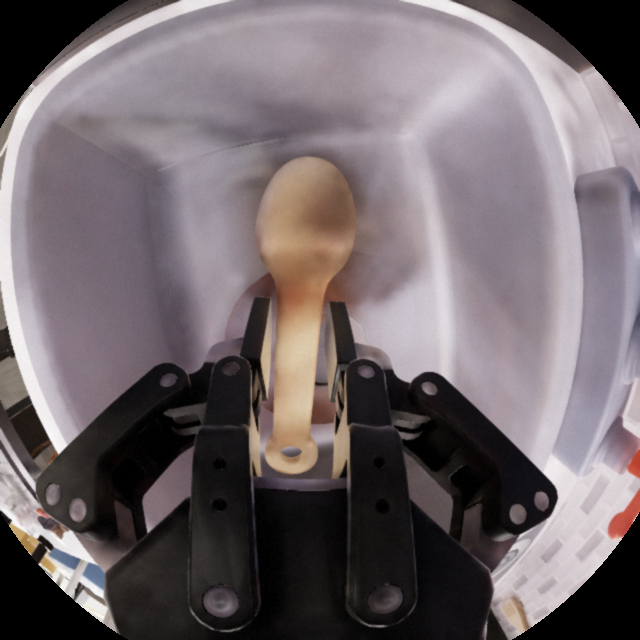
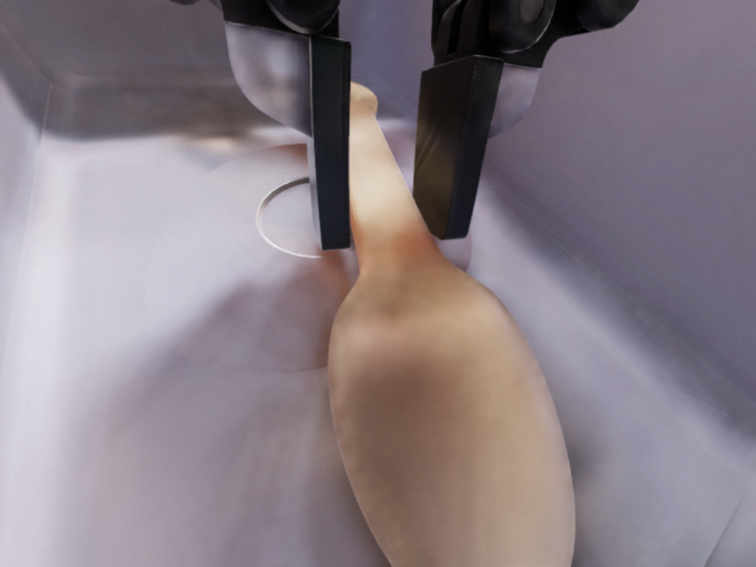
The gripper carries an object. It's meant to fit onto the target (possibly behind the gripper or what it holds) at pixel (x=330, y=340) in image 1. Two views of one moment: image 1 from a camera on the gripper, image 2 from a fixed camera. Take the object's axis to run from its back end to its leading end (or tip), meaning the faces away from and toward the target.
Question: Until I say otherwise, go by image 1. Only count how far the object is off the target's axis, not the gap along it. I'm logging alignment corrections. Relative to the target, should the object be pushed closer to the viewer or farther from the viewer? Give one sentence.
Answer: It should be pushed farther from the viewer.
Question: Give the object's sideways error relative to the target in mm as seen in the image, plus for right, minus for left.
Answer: -15.7 mm
